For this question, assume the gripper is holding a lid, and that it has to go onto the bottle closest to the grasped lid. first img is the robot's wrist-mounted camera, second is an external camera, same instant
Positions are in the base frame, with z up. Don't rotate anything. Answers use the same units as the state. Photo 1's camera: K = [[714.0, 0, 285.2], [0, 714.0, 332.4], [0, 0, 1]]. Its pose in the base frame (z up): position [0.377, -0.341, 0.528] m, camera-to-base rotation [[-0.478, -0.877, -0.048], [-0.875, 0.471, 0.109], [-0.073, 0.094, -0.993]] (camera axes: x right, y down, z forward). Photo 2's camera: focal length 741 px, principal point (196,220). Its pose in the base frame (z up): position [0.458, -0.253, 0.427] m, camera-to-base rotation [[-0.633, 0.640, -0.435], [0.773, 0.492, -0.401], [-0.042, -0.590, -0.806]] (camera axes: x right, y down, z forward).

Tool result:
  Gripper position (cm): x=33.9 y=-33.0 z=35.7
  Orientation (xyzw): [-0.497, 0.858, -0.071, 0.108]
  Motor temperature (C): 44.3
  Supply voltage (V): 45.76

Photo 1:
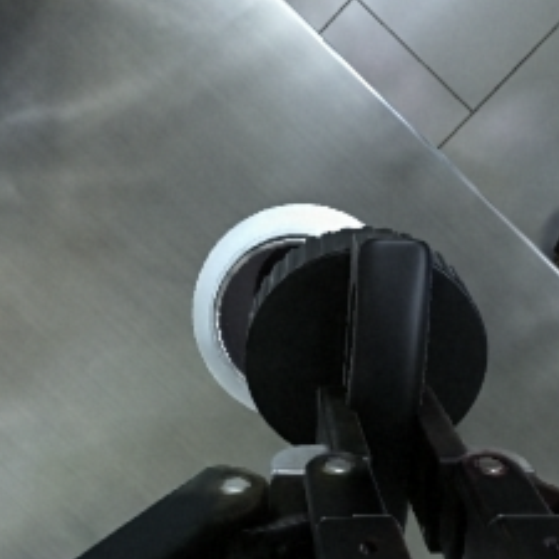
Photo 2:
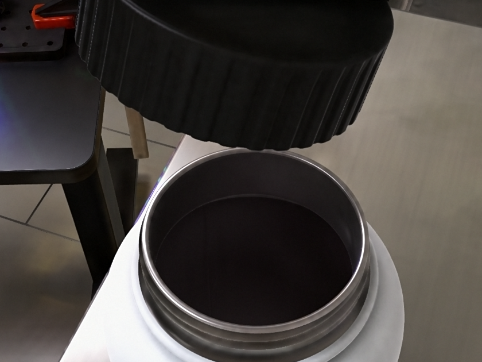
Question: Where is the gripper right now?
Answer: x=33.9 y=-33.0 z=35.7
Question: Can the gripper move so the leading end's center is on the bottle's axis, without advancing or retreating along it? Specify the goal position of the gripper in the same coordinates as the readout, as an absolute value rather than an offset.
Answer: x=35.1 y=-31.1 z=35.7
